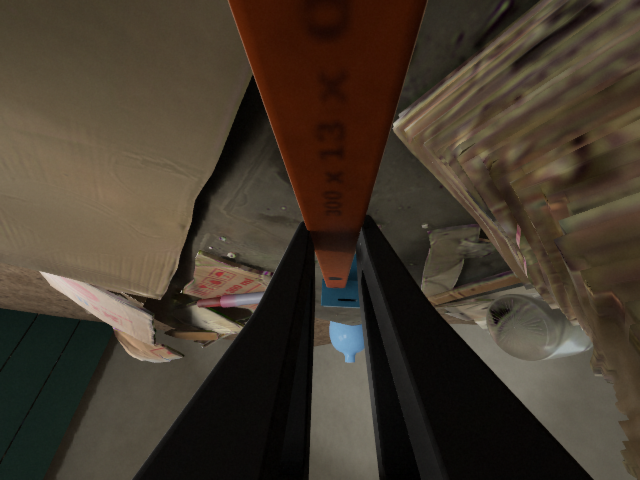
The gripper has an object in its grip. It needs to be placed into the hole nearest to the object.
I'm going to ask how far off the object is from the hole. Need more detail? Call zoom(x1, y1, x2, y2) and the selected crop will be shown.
zoom(280, 250, 380, 350)
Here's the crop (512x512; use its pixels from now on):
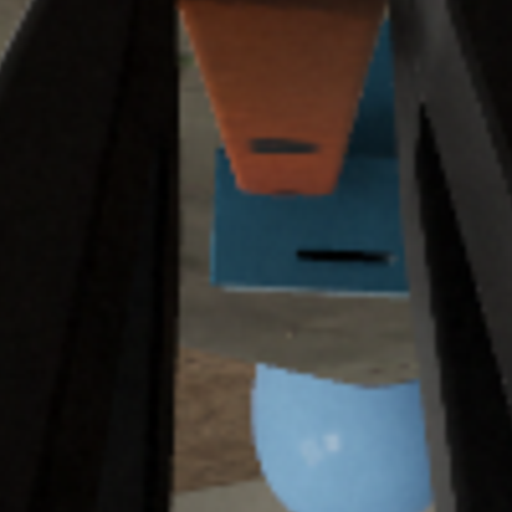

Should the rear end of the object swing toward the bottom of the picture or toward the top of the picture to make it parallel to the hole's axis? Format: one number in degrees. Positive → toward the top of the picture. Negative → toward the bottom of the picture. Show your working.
Leading end at (286, 193)
50 mm back along its center line: (285, 145)
If it were straight, that would be at (283, 151)
The difference has a component of 5.9 px toward the top of the picture
At about 8.6 px/mm, that's 5.9 / 8.6 = 0.7 mm
Its rear end leans asin(0.7 / 50) = 1° that way, so its leading end points toward the bottom of the picture
So: -1

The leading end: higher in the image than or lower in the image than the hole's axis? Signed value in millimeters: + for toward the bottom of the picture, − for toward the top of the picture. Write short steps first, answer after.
Leading end at (286, 193), hole at (346, 256)
Gap along the axis ≈ 1.6 mm
Pushed straight in, it lands at (286, 194)
Its miss has a component of 62.3 px toward the top of the picture
Scale that way ≈ 6.54 px/mm
Offset = 62.3 / 6.54 = 9.5 mm
So: -9.5

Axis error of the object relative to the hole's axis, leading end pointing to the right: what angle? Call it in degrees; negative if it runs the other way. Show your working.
Leading end at (286, 193)
50 mm back along its center line: (285, 145)
If it were straight, that would be at (283, 151)
The difference has a component of 2.0 px to the right
At about 8.57 px/mm, that's 2.0 / 8.57 = 0.2 mm
Its rear end leans asin(0.2 / 50) = 0° that way
So: 0
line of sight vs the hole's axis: 4°
